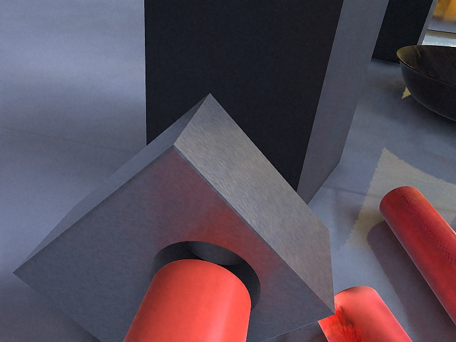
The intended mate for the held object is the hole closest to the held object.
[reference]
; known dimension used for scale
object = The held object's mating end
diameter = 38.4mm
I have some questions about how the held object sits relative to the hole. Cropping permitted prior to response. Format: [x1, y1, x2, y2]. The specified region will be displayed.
[100, 162, 280, 342]
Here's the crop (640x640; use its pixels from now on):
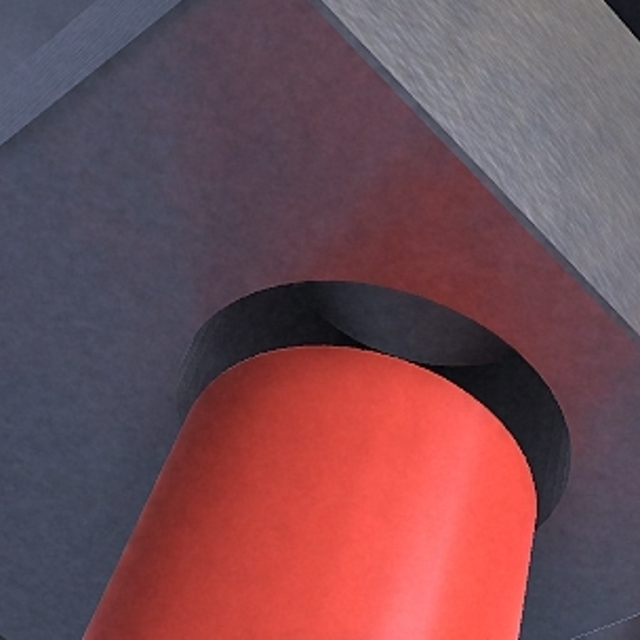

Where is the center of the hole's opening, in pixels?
(369, 434)

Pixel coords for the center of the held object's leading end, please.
(358, 476)

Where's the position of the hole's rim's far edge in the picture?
(331, 556)

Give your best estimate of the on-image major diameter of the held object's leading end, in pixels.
361 px

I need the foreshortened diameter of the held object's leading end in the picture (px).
244 px

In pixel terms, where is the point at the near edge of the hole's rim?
(414, 290)

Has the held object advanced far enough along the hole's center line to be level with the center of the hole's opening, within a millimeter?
No

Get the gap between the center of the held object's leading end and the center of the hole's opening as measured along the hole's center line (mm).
3.3 mm

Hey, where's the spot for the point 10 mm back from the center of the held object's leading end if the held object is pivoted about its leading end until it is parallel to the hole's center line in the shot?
(334, 556)

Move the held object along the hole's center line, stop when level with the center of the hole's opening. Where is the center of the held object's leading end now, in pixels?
(366, 452)

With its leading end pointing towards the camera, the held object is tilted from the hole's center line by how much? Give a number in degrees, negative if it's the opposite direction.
-1

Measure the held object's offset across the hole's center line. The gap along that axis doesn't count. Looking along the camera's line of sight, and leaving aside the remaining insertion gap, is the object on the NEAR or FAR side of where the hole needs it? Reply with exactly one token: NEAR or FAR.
FAR

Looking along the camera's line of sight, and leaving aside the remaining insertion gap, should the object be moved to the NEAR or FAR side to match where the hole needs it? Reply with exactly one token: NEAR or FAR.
NEAR

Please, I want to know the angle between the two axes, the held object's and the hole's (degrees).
1°
